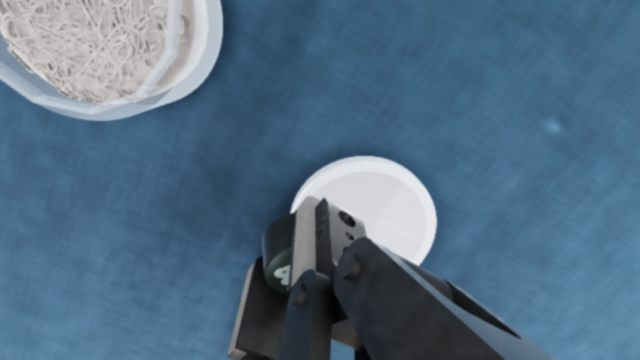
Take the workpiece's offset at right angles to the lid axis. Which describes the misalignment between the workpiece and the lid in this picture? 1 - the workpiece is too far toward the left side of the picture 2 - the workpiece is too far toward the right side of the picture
1
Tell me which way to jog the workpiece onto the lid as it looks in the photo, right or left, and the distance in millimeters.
Right, 25.1 millimeters
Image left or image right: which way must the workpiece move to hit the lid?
Image right
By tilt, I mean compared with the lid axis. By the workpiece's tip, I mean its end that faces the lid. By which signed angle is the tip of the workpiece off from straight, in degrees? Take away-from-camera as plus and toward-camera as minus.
-18°
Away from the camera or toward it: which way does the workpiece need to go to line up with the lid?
away
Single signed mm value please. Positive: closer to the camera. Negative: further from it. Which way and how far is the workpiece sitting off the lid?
3.9
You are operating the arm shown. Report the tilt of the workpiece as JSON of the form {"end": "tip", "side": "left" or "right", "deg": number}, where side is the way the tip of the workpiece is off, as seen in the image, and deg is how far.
{"end": "tip", "side": "left", "deg": 7}
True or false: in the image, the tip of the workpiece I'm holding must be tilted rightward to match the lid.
True
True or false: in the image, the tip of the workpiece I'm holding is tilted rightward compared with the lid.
False
